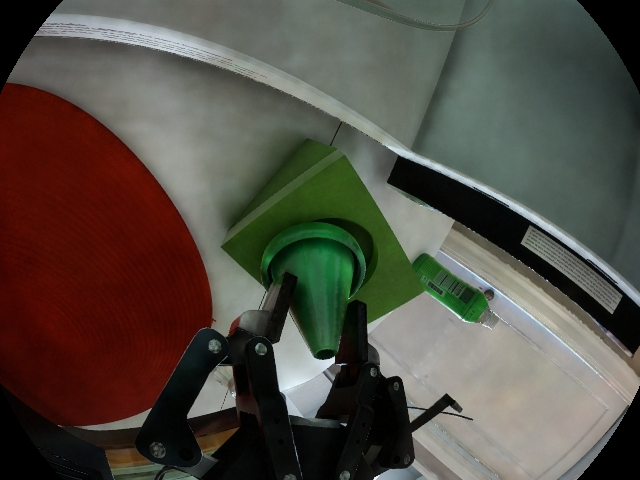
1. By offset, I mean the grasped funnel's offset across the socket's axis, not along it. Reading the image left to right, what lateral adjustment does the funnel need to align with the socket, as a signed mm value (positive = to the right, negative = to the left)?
+11.2 mm
